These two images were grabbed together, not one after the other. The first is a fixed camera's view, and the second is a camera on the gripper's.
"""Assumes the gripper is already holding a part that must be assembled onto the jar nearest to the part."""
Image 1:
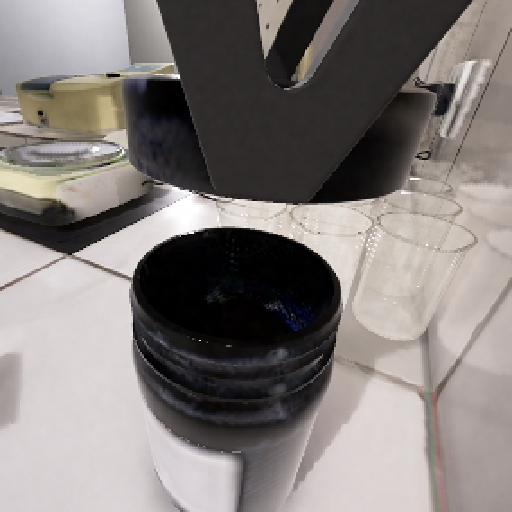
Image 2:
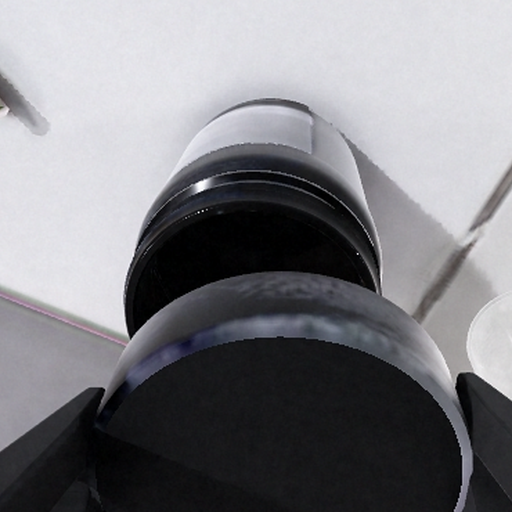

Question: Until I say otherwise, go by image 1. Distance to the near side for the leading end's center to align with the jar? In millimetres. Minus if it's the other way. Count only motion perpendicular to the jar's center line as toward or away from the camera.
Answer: 7.7
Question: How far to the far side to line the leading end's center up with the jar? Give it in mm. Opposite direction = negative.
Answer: -7.7
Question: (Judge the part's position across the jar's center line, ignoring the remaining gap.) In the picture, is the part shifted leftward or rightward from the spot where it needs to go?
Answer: It's shifted rightward.
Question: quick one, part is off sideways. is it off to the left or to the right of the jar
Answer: to the right
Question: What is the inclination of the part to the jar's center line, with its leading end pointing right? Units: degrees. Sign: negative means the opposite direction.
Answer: -2
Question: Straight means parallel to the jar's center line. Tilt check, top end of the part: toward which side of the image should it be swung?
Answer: Left
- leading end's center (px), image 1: [261, 159]
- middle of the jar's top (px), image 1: [235, 268]
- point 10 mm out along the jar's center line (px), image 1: [237, 237]
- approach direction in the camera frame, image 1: [-0.02, 0.85, 0.52]
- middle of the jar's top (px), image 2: [252, 321]
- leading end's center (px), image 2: [282, 421]
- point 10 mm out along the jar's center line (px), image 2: [249, 345]
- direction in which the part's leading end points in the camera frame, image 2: [-0.02, -0.47, 0.88]
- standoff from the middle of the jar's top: 28.4 mm
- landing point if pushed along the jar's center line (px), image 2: [285, 341]
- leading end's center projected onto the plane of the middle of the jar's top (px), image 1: [252, 256]
